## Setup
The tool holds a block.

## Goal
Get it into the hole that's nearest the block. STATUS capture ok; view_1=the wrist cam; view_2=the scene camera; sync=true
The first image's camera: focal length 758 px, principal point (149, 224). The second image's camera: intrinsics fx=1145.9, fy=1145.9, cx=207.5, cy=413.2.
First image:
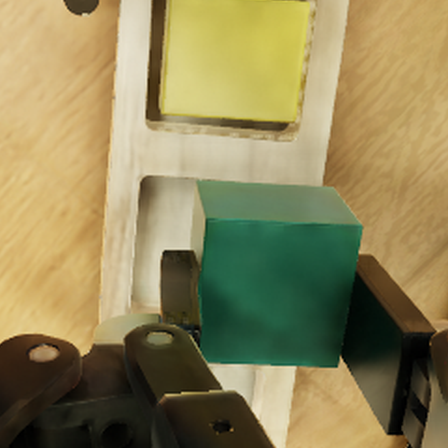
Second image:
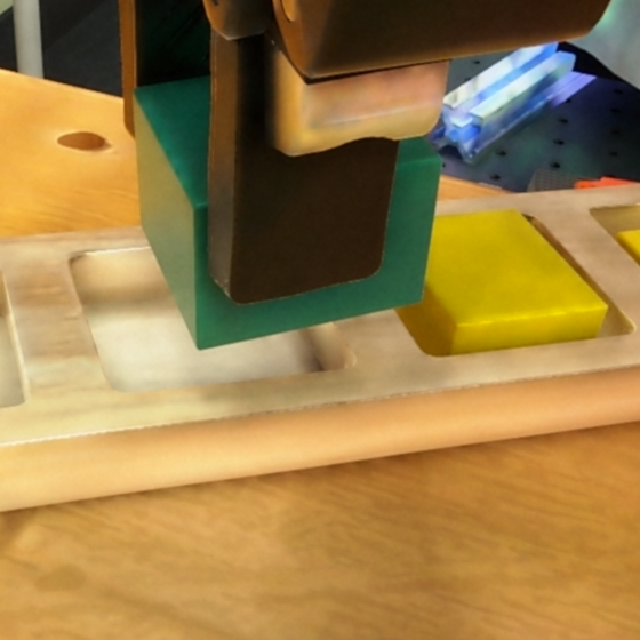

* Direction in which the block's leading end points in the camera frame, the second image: [0.02, 0.72, 0.70]
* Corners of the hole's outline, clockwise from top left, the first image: (139, 173), (292, 186), (271, 331), (127, 320)
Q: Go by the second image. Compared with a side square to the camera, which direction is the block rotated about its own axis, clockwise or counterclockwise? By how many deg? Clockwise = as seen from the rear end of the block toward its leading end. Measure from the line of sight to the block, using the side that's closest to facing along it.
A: 20 deg counterclockwise
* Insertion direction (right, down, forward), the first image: [0.00, -0.28, 0.96]
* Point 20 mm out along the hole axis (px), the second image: (216, 200)
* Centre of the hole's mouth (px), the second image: (206, 308)
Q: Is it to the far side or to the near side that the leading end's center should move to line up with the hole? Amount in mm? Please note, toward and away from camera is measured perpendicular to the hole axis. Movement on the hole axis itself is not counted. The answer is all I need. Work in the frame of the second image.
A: 6.8 mm to the far side
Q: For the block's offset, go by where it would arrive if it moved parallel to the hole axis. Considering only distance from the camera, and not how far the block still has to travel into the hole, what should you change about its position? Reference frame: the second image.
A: Move it farther from the camera
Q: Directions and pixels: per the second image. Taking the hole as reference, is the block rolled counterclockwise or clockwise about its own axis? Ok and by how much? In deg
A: 1 deg counterclockwise
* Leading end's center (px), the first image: (256, 250)
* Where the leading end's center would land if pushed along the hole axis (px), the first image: (249, 232)
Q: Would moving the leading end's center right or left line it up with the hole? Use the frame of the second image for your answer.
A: Left
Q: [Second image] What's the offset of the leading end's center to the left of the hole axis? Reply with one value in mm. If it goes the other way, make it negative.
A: -9.9
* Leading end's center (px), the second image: (275, 263)
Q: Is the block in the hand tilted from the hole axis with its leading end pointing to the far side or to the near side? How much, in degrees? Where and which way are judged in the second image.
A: 4 deg to the far side
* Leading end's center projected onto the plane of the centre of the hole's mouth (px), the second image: (265, 340)
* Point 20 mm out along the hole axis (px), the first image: (214, 282)
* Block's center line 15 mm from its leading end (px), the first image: (267, 278)
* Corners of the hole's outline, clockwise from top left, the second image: (65, 255), (283, 237), (361, 367), (111, 396)
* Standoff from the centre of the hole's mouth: 14.3 mm
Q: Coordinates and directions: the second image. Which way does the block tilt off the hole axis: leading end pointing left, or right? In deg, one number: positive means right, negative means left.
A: +5
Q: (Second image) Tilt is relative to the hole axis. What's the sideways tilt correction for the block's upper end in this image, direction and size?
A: Right, 5°
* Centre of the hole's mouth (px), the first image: (207, 255)
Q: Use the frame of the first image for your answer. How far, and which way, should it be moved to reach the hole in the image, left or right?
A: 11.8 mm left
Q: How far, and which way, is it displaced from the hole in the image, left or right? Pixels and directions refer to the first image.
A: 11.8 mm right
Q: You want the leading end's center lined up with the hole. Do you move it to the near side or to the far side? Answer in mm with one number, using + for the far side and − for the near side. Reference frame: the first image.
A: +2.4
